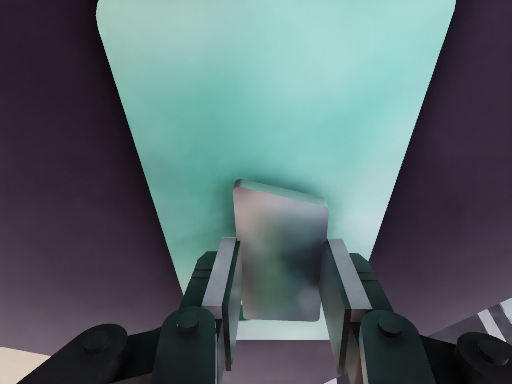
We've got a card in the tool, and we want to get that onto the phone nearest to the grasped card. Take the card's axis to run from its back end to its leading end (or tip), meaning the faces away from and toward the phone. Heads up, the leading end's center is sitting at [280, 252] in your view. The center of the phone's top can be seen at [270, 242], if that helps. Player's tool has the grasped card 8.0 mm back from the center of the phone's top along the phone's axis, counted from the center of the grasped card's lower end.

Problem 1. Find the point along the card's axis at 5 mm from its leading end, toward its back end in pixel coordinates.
[281, 261]

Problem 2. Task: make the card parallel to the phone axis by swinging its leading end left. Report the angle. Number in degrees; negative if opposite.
1.2

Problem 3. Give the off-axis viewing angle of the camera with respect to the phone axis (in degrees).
50.8

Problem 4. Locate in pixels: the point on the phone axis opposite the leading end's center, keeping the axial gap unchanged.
[271, 259]

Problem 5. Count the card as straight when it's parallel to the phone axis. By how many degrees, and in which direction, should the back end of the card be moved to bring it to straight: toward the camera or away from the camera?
13.6°, away from the camera

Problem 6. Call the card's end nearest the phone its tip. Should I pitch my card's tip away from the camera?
No.

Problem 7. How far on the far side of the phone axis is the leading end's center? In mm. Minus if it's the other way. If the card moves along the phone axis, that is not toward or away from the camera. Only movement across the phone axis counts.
-3.9

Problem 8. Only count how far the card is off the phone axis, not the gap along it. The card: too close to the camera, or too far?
Too close

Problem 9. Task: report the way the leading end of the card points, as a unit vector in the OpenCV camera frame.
[0.03, -0.47, 0.88]

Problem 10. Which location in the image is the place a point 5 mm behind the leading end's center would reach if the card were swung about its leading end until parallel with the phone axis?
[281, 263]

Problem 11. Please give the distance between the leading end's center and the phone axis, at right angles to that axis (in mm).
5.2
